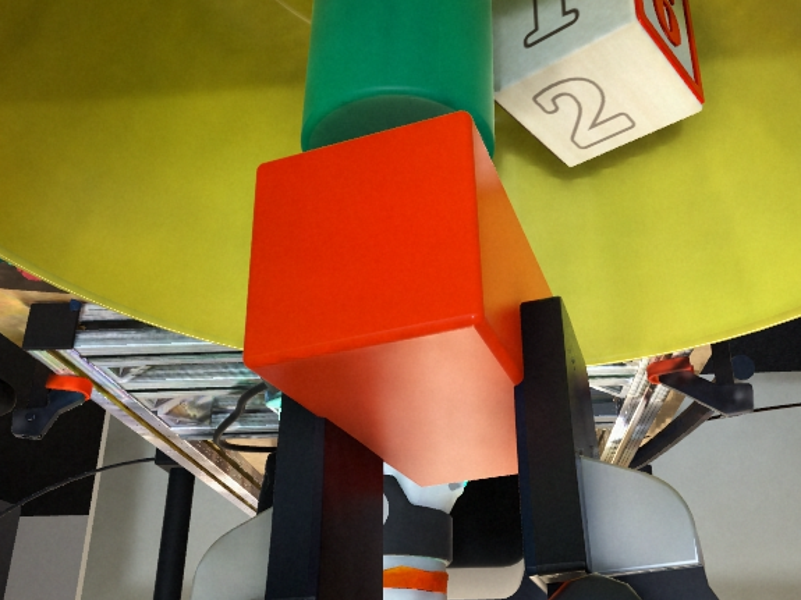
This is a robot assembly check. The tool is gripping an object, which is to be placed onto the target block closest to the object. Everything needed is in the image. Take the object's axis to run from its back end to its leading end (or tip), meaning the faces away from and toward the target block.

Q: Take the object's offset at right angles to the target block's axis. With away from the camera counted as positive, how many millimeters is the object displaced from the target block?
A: 11.7 mm
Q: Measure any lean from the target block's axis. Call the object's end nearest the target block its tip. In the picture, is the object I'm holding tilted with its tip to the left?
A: Yes
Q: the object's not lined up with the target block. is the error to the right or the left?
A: to the right
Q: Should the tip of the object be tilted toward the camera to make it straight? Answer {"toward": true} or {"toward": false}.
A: {"toward": true}
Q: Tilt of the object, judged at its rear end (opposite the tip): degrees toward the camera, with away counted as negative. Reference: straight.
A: 2.3°
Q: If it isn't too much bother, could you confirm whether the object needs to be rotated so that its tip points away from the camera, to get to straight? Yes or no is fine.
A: No
